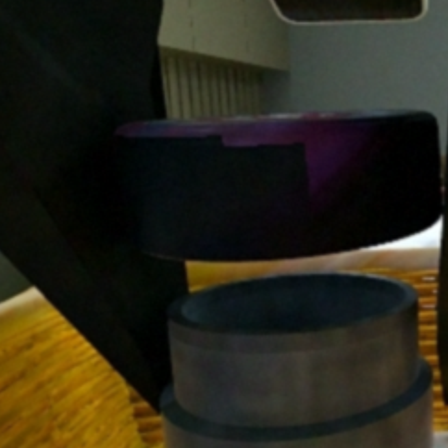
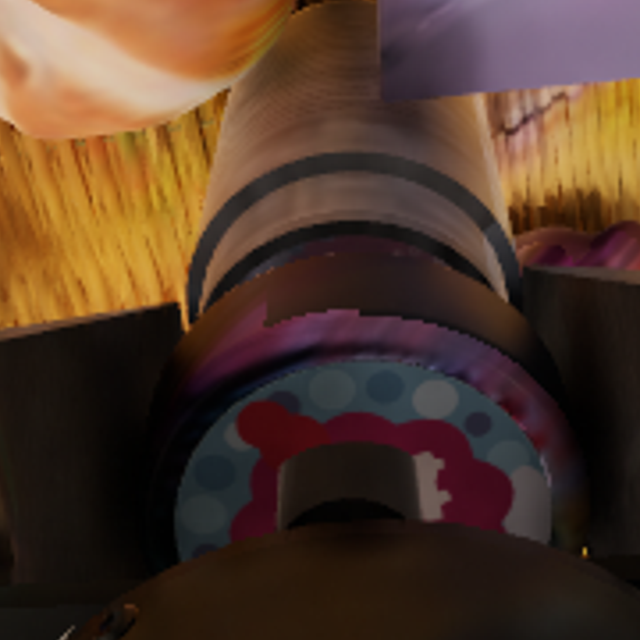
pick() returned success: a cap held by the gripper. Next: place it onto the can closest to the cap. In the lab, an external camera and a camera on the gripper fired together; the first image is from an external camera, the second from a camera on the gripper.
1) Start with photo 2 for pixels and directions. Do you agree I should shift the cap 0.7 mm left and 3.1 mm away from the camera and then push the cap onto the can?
Not yet. That move goes the wrong way. Tilt the cap's rear end 5 degrees away from the camera, pivoting on its leading end. Shift the cap 0.7 mm left and 3.1 mm towards the camera. Then push it straight on.
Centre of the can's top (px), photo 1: (299, 297)
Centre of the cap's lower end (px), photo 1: (297, 221)
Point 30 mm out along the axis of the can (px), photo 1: (288, 112)
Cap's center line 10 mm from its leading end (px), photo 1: (290, 161)
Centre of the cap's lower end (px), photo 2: (360, 444)
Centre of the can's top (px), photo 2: (354, 365)
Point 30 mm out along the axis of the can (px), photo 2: (354, 520)
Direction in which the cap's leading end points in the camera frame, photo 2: [-0.05, -0.45, 0.89]
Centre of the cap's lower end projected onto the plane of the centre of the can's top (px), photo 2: (360, 386)
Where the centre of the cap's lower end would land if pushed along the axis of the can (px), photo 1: (301, 292)
